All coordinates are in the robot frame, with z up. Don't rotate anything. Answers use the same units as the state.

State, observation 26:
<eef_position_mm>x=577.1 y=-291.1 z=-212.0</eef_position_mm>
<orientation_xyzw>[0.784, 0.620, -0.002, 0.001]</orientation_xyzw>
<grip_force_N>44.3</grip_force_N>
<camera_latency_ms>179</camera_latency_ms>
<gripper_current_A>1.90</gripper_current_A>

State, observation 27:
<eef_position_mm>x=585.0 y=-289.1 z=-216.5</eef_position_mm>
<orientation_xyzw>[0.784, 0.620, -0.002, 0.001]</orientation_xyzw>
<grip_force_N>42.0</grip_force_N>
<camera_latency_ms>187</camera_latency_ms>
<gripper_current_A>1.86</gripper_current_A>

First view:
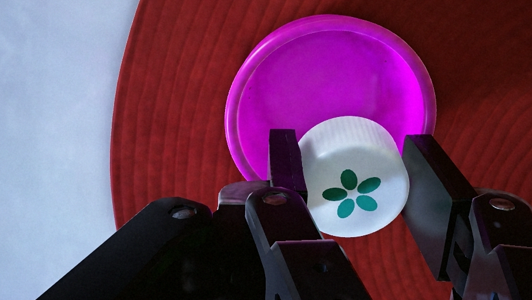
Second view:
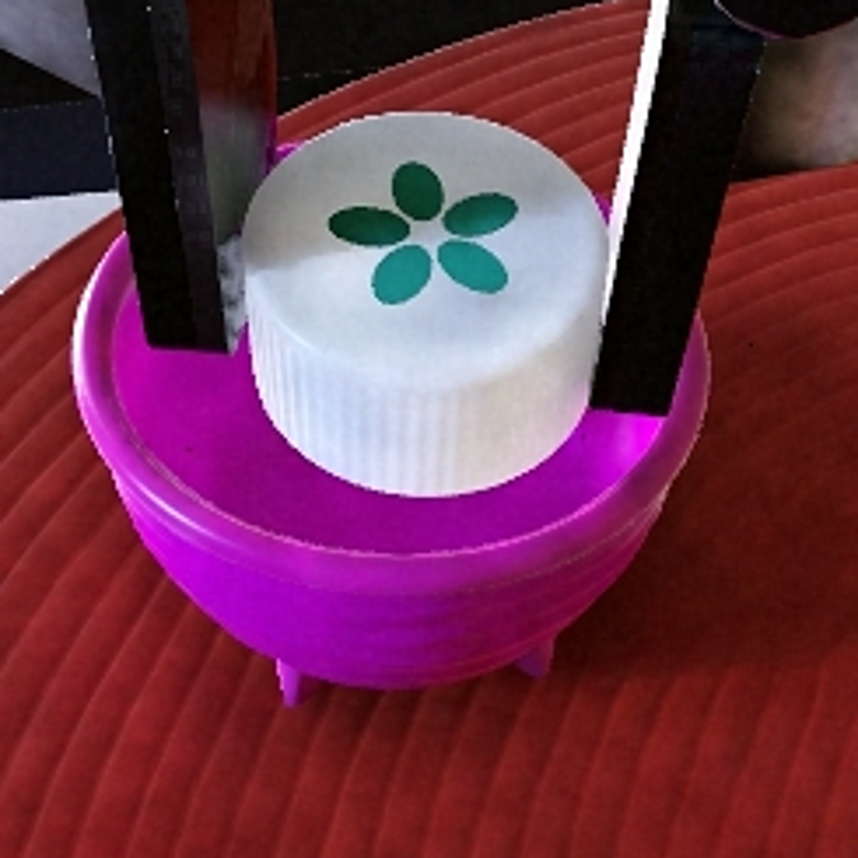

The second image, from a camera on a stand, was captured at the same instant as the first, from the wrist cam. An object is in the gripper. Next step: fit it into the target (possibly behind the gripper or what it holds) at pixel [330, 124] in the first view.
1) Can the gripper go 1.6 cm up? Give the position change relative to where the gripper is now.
x=0.0 y=0.0 z=16.0
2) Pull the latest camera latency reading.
187 ms
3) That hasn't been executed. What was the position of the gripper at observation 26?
x=577.1 y=-291.1 z=-212.0
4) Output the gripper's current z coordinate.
-216.5
